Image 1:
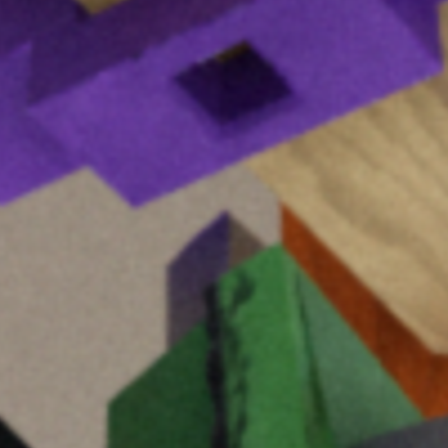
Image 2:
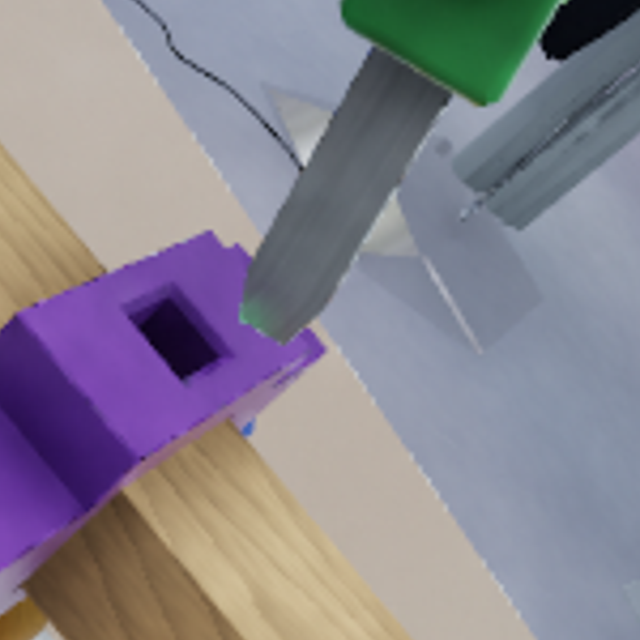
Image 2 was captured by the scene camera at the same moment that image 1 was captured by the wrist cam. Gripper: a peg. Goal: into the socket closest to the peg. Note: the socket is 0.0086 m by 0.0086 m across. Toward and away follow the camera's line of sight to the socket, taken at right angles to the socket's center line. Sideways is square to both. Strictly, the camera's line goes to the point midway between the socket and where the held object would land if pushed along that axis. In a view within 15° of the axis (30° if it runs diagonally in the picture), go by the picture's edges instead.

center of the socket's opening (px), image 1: (232, 91)
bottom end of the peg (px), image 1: (225, 241)
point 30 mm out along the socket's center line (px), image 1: (233, 343)
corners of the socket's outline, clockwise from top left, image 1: (164, 82), (246, 43), (301, 100), (219, 137)
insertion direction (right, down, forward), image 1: [0.00, -0.83, 0.56]
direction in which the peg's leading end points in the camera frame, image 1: [-0.02, -0.56, 0.83]
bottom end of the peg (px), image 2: (265, 327)
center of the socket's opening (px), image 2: (179, 332)
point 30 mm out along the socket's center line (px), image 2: (370, 139)
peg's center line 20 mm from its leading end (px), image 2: (372, 143)
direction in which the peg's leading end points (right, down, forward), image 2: [-0.50, 0.81, 0.31]
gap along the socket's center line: 11.7 mm
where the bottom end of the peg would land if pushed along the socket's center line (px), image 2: (193, 397)
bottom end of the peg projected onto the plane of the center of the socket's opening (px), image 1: (225, 150)
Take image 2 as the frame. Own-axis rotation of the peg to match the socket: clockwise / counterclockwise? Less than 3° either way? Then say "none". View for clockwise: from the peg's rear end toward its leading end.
clockwise
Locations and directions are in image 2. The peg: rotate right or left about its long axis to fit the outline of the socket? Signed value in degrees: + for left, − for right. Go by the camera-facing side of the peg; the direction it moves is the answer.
11
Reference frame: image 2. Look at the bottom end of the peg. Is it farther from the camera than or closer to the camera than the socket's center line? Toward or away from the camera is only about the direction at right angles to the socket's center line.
closer
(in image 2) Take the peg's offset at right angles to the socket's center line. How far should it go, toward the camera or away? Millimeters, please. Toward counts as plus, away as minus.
-6.1 mm
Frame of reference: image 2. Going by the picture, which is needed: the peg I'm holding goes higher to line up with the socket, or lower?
higher
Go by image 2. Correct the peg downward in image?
No
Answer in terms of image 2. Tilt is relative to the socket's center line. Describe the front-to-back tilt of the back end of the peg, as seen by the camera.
Leaning away from the camera
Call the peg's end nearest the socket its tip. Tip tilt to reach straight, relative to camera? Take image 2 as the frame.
16° away from the camera.
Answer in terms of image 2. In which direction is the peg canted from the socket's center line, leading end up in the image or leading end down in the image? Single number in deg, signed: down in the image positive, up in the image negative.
15
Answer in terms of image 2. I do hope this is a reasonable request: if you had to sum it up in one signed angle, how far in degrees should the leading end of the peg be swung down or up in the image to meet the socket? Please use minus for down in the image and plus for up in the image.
+15°
